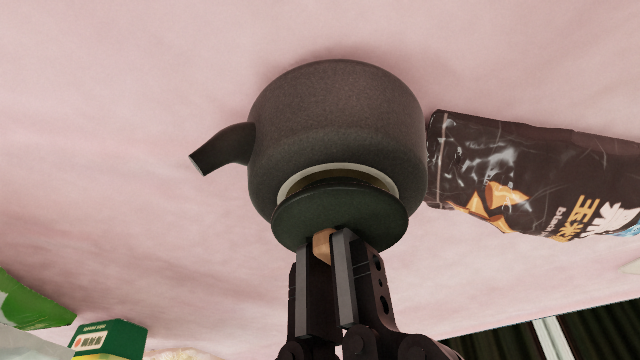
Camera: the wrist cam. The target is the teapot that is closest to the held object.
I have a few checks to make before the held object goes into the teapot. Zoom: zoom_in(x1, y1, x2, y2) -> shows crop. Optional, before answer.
zoom_in(220, 100, 420, 300)
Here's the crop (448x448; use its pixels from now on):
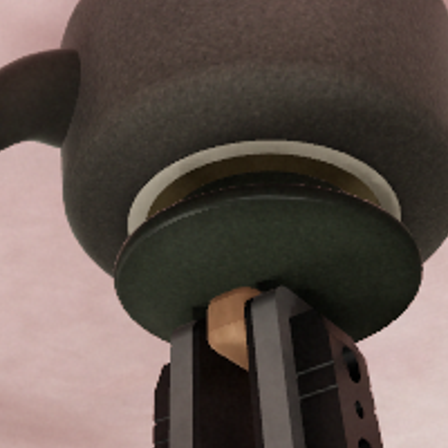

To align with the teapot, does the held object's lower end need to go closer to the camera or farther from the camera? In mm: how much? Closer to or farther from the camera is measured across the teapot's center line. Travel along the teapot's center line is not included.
4.0 mm farther

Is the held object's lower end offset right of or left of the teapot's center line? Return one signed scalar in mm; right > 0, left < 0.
0.2

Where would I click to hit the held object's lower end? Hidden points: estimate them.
x=264, y=236

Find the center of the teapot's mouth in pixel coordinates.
x=263, y=233

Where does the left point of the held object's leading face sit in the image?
x=164, y=240

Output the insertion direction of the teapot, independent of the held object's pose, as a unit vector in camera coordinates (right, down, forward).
[-0.01, -0.77, 0.64]

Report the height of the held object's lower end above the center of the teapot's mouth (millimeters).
3.6

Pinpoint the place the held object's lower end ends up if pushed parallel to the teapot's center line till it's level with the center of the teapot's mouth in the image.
x=264, y=222

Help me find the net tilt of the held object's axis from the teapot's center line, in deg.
0

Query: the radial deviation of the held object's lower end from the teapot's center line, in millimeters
4.0
